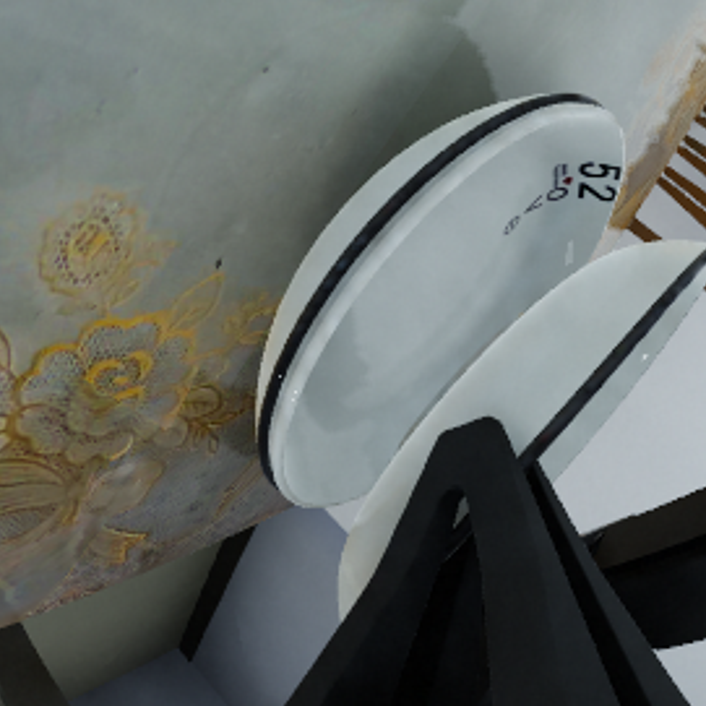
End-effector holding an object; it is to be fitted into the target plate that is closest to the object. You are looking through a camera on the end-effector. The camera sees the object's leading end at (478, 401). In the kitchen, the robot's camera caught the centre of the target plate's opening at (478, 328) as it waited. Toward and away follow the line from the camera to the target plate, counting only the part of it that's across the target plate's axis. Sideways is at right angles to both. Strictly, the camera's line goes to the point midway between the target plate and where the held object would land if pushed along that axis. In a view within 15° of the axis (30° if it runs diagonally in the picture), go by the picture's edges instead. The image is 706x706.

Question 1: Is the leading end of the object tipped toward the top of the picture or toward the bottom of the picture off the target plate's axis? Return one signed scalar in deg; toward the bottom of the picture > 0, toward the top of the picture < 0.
-0.3
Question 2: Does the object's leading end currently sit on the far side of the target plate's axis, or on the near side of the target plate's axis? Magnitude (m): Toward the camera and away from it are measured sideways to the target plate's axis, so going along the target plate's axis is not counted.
Unclear from this view: somewhere between 0.013 m to the near side and 0.000 m. I'd look again from closer, or from another side.
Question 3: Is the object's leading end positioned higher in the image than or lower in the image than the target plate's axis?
Lower
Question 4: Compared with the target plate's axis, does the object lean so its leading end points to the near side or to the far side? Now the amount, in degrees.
0.4 degrees to the near side
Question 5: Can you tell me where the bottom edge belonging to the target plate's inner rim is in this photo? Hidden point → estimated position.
(325, 502)
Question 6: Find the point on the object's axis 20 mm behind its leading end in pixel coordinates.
(521, 439)
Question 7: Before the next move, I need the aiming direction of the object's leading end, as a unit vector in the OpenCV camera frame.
[-0.72, -0.59, 0.36]
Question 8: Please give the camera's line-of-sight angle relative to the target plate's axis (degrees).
72.6
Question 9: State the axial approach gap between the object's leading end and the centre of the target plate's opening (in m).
0.019
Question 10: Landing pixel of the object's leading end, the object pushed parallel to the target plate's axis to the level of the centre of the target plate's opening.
(440, 368)
